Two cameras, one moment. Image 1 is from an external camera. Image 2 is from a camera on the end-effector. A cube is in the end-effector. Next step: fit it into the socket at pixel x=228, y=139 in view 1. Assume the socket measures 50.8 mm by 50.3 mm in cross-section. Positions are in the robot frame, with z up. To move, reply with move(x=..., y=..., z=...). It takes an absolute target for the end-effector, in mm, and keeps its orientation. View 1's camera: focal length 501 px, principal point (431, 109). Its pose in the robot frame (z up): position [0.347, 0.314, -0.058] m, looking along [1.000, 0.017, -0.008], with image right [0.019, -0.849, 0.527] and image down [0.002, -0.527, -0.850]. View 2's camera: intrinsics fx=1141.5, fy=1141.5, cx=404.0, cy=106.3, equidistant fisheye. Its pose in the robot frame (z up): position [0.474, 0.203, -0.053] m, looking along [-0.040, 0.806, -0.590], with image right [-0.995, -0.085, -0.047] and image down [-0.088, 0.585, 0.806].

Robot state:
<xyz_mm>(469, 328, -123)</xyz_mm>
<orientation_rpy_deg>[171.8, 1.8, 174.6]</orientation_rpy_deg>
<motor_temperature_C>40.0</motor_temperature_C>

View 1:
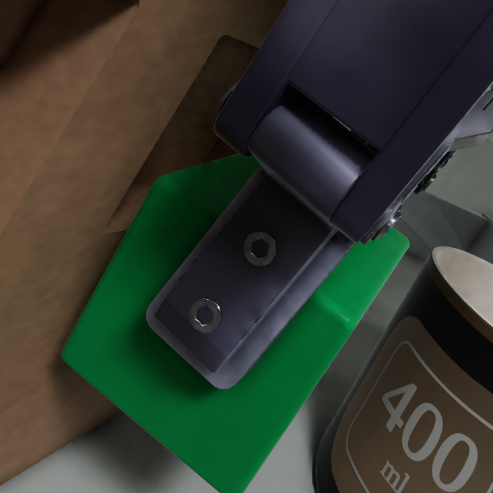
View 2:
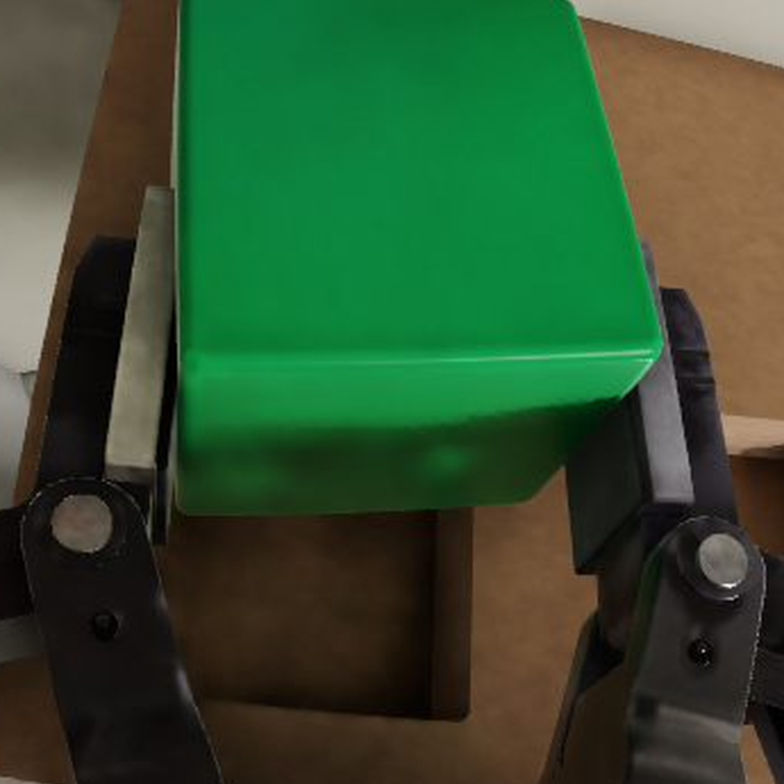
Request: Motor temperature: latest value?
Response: 40.0 C

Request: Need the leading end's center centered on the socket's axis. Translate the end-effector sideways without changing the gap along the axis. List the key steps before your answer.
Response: Now at (469, 328, -123)
Move by (3, -1, 26)
x: 469 + 3 = 472
y: 328 - 1 = 327
z: -123 + 26 = -97
Answer: move(x=472, y=327, z=-97)
